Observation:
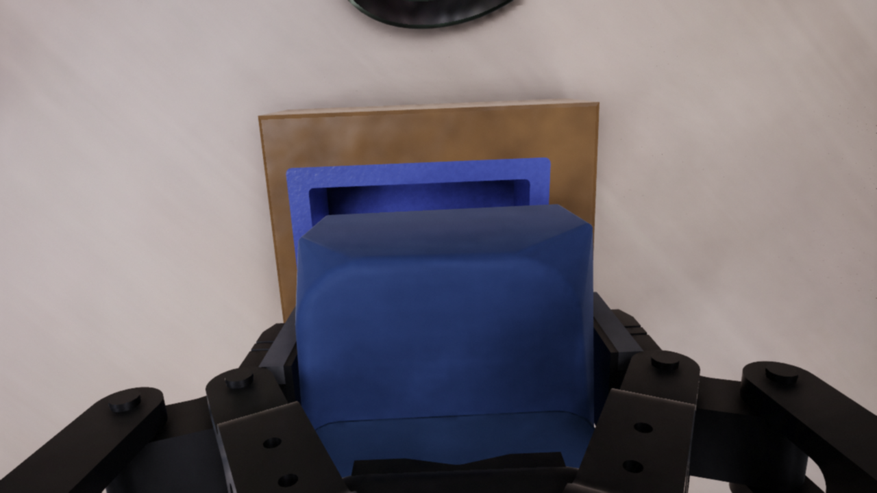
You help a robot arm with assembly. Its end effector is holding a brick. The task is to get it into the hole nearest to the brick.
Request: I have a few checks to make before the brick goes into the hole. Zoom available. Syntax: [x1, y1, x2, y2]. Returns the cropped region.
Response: [180, 3, 670, 493]
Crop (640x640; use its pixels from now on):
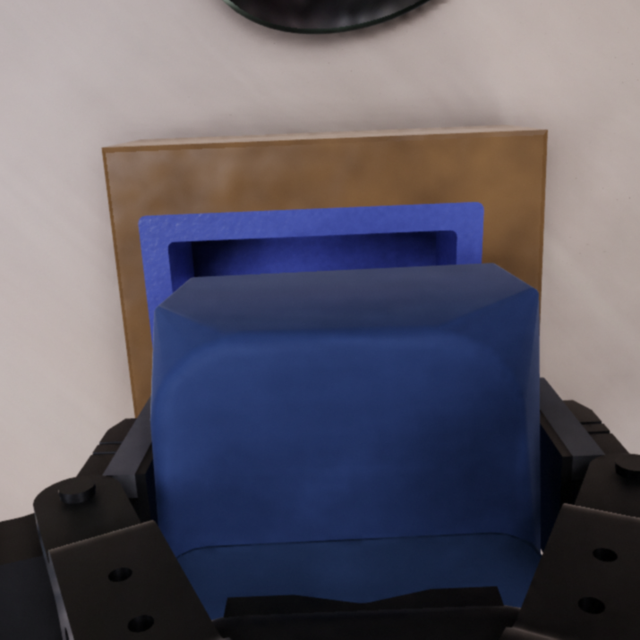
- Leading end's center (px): (349, 419)
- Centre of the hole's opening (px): (319, 375)
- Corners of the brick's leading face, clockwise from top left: (187, 276), (496, 262), (497, 550), (213, 564)
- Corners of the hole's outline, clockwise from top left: (167, 242), (456, 230), (454, 493), (194, 505)
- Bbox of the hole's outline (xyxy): [167, 230, 456, 505]
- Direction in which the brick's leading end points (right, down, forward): [-0.01, -0.21, 0.98]
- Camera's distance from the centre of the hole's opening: 18.0 cm
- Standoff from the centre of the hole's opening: 19 mm
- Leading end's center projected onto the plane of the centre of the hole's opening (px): (346, 388)

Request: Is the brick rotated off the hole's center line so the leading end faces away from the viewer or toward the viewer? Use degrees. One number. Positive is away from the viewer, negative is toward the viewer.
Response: 4

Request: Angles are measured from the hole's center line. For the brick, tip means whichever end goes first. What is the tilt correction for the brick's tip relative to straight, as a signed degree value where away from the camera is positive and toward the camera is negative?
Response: -4°

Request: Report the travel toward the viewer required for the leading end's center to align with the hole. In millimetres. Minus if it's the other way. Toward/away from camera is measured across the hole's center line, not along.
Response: 4

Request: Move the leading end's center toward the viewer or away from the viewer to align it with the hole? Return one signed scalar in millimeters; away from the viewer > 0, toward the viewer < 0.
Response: -4

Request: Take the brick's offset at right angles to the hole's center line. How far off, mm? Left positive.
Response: -6 mm

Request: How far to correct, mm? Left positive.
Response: 6 mm

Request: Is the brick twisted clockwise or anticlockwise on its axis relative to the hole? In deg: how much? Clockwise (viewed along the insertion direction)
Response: 0 degrees
